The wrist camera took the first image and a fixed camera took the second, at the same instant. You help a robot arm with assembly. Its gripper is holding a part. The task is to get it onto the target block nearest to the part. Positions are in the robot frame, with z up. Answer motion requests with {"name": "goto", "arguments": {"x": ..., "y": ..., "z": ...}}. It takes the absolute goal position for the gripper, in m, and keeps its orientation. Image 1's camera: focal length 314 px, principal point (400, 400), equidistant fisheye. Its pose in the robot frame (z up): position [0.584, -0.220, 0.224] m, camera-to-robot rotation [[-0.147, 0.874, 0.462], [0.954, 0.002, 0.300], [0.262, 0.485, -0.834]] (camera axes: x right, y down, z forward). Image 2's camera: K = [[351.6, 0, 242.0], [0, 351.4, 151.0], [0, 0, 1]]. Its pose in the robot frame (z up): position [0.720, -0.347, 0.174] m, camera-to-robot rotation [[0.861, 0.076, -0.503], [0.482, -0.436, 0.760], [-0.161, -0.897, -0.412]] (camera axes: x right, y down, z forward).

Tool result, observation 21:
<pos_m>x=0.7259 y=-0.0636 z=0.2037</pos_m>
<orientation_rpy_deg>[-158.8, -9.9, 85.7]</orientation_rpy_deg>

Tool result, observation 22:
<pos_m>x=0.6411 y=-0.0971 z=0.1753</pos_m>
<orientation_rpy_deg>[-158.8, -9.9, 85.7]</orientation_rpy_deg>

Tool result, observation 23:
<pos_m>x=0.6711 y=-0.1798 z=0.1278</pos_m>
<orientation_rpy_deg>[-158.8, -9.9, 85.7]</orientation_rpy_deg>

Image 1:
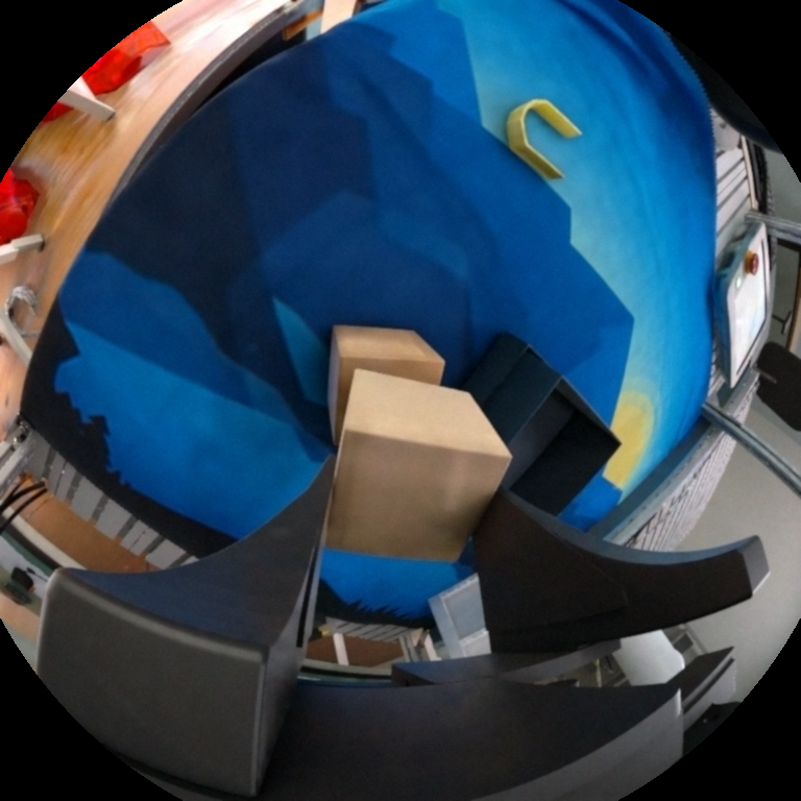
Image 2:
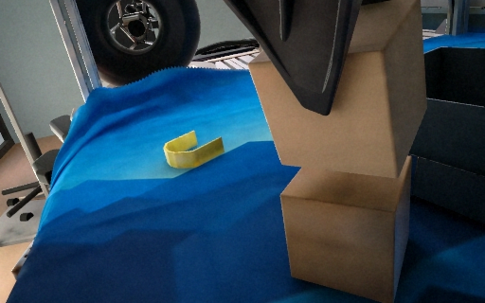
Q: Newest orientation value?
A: [-158.8, -9.9, 85.7]

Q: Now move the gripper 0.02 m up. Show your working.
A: Now at x=0.6711 y=-0.1798 z=0.1278
Move by x=0.0000 y=0.0000 z=0.0200
x: 0.6711 + 0.0000 = 0.6711
y: -0.1798 + 0.0000 = -0.1798
z: 0.1278 + 0.0200 = 0.1478
Answer: {"name": "goto", "arguments": {"x": 0.6711, "y": -0.1798, "z": 0.1478}}
